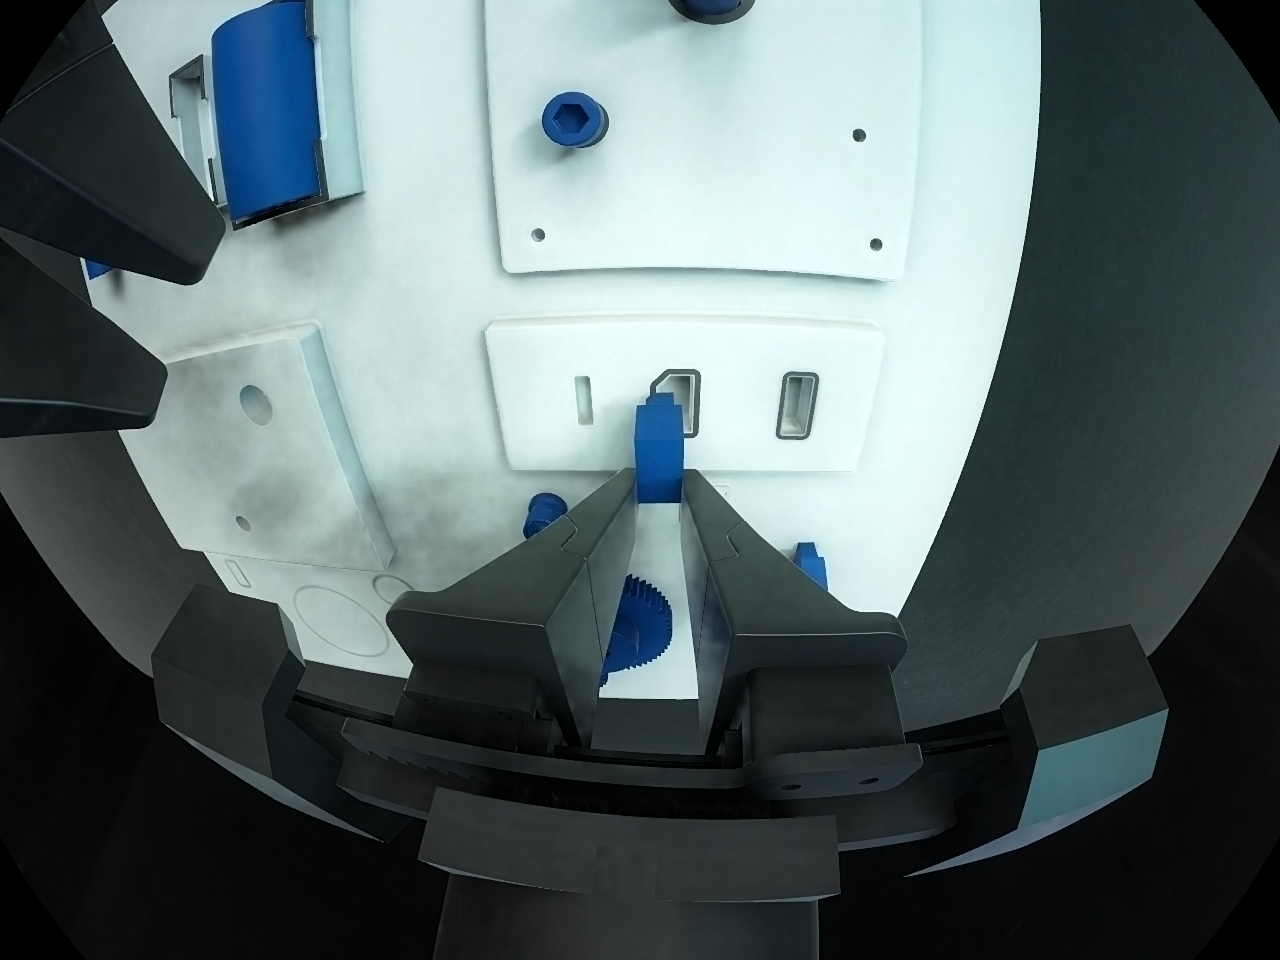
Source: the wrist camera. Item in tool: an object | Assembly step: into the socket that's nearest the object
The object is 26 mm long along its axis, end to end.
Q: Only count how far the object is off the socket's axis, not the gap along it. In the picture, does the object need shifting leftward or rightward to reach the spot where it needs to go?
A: It needs shifting rightward.

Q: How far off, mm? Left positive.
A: 4.5 mm

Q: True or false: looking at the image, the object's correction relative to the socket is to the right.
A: True

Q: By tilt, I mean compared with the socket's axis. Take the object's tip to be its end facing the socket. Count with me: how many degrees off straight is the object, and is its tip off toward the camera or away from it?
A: 4.5 degrees, toward the camera.

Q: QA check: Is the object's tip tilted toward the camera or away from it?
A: The tip is tilted 4.5° toward the camera.

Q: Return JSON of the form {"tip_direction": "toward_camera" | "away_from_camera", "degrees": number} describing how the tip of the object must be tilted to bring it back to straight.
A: {"tip_direction": "away_from_camera", "degrees": 4.5}

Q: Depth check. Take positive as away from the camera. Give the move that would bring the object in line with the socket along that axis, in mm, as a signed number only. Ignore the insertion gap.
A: -2.9

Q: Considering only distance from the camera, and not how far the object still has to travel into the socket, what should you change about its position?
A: Move it closer to the camera

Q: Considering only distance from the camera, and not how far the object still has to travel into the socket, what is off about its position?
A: It is too far from the camera
